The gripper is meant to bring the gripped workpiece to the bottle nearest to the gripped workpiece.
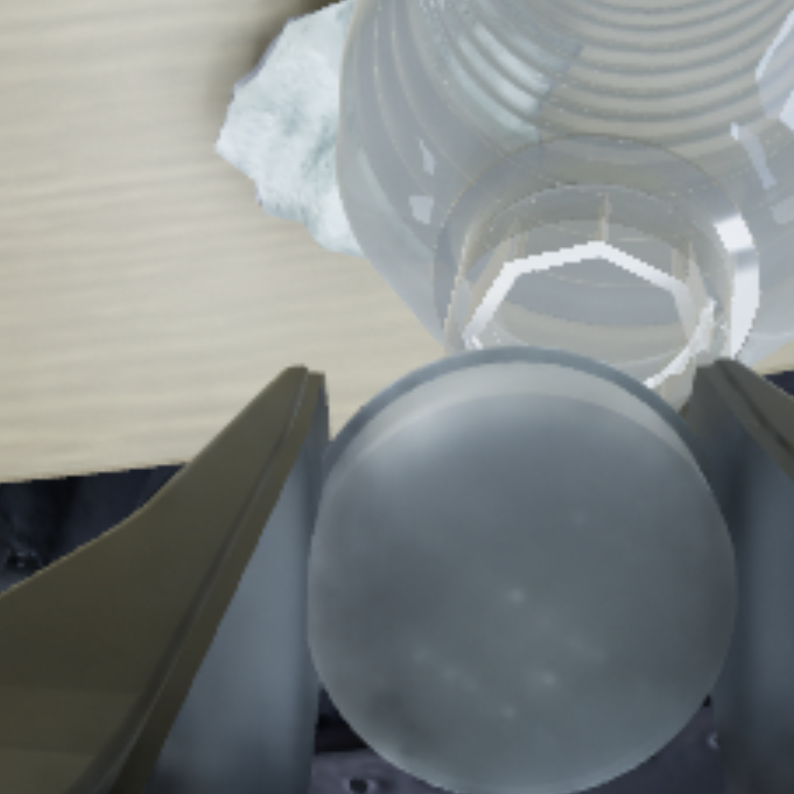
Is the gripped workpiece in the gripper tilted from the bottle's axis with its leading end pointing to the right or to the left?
Left
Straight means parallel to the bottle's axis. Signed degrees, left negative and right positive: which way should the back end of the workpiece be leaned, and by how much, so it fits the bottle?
-6°
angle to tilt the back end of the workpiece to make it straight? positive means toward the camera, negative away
-23°
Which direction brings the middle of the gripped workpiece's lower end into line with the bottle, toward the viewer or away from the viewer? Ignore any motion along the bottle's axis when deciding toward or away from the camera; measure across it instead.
Away
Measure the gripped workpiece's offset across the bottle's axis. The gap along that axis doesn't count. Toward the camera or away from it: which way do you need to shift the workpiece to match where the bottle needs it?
Away
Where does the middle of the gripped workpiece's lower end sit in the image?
(514, 554)
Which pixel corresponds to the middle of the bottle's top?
(586, 350)
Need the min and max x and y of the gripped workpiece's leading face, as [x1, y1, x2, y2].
[297, 344, 727, 750]
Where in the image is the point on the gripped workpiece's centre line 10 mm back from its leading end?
(520, 598)
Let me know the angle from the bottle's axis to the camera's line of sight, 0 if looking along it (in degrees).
32
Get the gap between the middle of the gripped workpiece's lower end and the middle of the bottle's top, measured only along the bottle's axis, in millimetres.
39.3
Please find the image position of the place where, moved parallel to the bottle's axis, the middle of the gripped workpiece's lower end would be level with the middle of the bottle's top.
(563, 272)
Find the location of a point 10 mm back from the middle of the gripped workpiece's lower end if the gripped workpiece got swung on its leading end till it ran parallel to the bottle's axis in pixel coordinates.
(496, 650)
